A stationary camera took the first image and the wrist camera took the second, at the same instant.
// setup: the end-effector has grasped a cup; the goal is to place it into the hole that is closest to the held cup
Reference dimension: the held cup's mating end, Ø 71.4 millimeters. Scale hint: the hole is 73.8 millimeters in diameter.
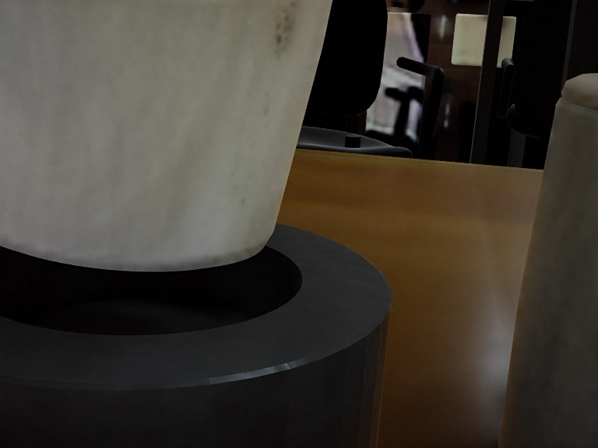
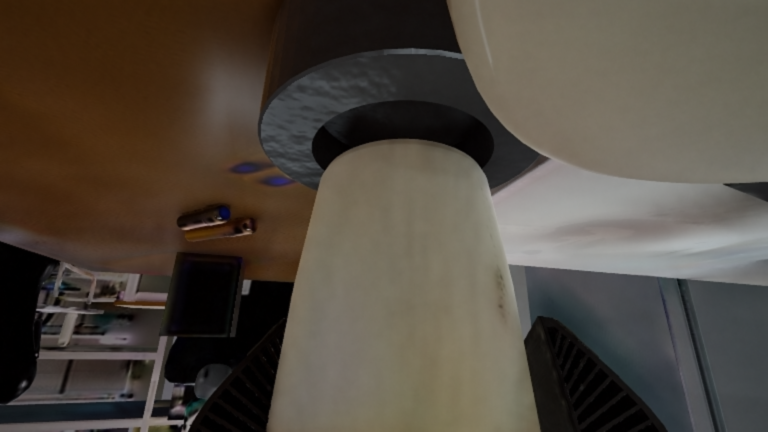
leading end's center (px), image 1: (118, 228)
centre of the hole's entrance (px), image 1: (139, 269)
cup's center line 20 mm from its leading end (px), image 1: (127, 139)
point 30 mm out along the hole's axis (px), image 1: (140, 138)
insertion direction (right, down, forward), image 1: [-0.06, 0.96, 0.26]
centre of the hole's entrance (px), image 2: (401, 157)
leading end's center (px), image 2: (402, 183)
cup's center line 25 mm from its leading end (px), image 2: (402, 239)
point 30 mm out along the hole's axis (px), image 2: (401, 226)
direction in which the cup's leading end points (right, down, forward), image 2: [0.03, -0.91, 0.41]
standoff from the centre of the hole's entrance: 9.8 mm
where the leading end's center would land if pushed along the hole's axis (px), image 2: (402, 162)
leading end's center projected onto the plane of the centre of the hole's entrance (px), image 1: (118, 270)
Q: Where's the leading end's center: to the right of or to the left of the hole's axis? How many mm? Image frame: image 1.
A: 4.6 mm left
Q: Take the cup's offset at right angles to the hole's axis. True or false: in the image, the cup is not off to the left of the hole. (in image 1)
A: False
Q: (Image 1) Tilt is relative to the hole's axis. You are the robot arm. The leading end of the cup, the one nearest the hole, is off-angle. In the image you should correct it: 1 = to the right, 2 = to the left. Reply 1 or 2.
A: 1
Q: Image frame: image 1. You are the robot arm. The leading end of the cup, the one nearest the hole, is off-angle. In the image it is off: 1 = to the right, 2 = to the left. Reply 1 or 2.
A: 2
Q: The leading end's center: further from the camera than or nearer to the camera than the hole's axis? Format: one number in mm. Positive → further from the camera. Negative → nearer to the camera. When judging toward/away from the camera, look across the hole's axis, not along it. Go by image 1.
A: -0.4
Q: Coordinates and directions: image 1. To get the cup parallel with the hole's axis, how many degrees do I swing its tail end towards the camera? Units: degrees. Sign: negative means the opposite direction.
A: 0
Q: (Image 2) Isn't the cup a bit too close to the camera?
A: No
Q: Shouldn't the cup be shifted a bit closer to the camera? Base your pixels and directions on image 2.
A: Yes
